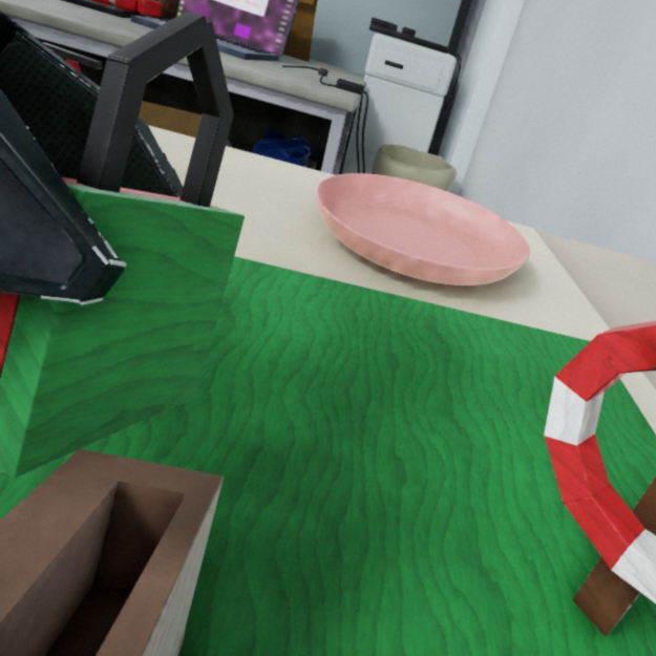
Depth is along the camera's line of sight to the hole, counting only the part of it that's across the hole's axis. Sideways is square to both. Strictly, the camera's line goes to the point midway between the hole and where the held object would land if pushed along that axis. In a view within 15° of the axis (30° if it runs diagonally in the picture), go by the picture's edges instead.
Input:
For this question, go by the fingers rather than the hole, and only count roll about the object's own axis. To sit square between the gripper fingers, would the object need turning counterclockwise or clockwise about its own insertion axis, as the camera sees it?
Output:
Counterclockwise
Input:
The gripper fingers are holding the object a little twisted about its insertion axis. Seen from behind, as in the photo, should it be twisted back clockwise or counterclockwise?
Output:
Counterclockwise
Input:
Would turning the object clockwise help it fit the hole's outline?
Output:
No.
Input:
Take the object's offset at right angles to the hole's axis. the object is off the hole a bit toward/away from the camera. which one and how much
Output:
away, 5.5 mm
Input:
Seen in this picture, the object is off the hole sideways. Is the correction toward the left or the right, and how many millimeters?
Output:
Toward the right, 6.2 mm
